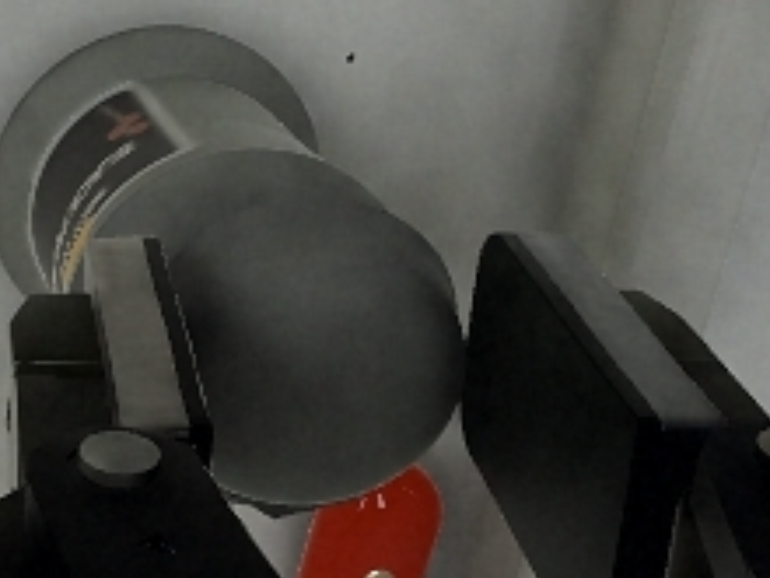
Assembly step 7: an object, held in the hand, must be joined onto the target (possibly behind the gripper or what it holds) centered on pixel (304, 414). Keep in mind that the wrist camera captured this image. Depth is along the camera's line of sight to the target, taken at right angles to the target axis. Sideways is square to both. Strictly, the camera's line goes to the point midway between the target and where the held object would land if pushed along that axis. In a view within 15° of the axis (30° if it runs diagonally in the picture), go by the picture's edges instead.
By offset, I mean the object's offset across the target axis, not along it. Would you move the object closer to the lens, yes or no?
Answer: No
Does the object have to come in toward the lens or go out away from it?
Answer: out
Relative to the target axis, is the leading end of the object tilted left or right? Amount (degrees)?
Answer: right, 10.6 degrees
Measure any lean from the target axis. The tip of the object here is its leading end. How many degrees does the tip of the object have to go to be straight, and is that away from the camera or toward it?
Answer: 5.4°, away from the camera
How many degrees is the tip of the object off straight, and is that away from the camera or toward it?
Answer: 5.4°, toward the camera
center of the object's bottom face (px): [296, 334]
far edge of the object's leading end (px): [370, 438]
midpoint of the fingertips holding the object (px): [310, 335]
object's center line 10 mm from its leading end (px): [316, 398]
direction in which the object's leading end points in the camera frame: [-0.02, -0.54, 0.84]
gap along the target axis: 7 mm
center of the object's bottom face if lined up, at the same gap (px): [326, 447]
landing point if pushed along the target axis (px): [274, 304]
